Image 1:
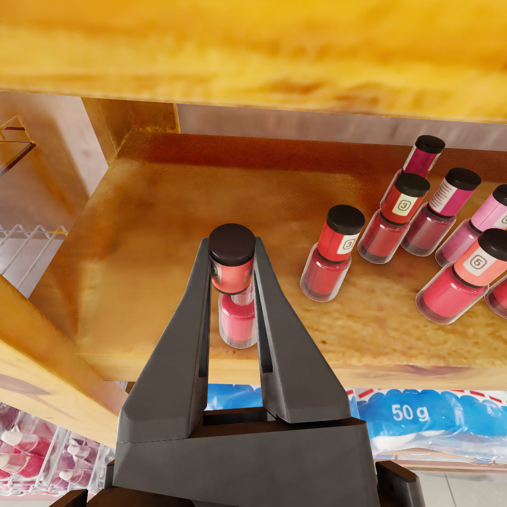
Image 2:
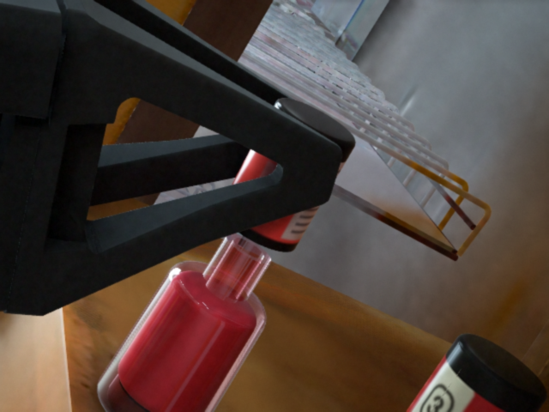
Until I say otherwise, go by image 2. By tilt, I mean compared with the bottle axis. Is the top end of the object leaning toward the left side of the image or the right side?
Left side

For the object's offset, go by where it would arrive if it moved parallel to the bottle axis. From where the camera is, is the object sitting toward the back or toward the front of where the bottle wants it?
back

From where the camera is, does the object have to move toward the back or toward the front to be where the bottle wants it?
front

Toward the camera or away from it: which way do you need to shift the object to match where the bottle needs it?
Toward

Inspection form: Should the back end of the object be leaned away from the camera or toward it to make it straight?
The back end should be leaned 3° away from the camera.

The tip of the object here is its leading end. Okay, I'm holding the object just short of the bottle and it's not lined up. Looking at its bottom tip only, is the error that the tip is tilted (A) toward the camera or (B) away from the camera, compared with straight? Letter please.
B

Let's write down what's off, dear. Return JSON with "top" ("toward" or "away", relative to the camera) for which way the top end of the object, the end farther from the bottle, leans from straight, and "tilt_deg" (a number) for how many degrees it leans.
{"top": "toward", "tilt_deg": 3}
